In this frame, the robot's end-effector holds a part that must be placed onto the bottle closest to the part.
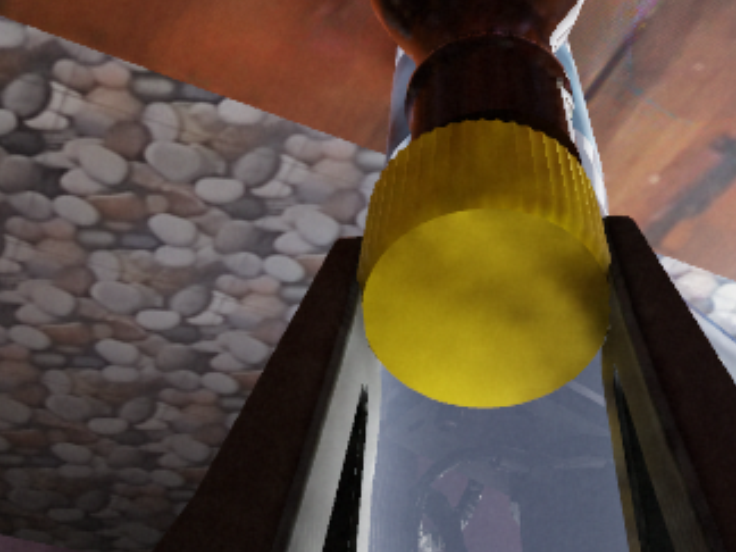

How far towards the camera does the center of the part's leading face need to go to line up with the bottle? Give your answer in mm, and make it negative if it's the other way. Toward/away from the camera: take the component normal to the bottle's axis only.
0.5
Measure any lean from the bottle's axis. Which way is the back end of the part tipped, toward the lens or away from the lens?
Toward the lens
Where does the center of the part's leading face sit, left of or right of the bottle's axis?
Left
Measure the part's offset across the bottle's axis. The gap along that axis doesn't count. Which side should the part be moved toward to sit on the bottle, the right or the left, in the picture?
right
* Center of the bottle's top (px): [495, 176]
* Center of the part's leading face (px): [483, 218]
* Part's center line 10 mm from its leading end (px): [485, 282]
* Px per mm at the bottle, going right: 7.0
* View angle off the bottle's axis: 49 degrees
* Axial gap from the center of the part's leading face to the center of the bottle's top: 6.2 mm
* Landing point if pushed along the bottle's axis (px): [480, 180]
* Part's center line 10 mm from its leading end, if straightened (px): [487, 291]
